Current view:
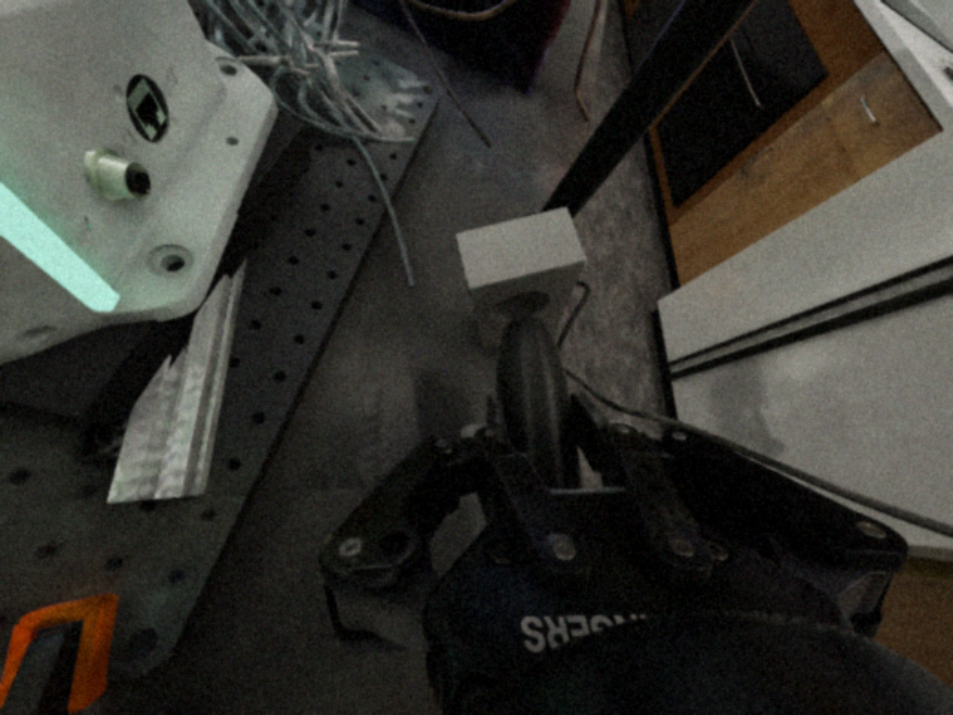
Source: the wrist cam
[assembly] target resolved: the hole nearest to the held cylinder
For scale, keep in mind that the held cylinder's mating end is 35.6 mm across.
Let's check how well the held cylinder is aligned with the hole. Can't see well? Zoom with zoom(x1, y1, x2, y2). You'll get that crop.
zoom(390, 240, 680, 530)
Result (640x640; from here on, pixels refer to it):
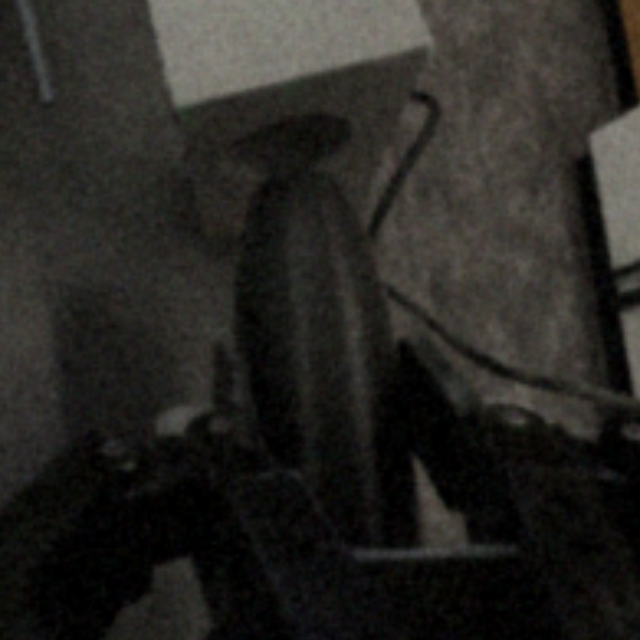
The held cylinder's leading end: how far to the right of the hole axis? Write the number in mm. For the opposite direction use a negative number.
0.0
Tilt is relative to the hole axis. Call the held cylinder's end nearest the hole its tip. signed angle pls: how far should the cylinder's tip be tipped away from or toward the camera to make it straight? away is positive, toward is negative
-6°
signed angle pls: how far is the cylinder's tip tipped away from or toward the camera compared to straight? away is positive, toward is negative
+6°
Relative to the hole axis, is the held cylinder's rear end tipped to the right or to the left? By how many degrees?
Left, 9°
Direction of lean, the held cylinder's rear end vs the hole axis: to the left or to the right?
Left
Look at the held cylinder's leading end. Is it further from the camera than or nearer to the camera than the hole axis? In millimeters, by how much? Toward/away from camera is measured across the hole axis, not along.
Hard to tell from this view: somewhere between 6.0 mm nearer and 4.0 mm further. A closer look or another angle would help.
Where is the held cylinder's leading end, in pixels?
(297, 189)
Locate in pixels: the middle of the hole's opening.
(286, 149)
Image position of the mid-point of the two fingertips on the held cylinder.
(315, 377)
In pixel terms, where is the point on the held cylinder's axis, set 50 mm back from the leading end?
(316, 376)
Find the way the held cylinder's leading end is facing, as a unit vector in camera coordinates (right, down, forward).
[-0.04, -0.93, 0.36]
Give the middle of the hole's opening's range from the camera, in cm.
19.6 cm
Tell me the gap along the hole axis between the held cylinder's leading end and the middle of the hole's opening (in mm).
11.8 mm
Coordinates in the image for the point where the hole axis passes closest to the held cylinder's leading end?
(297, 189)
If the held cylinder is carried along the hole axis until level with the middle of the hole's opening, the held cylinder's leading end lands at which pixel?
(285, 149)
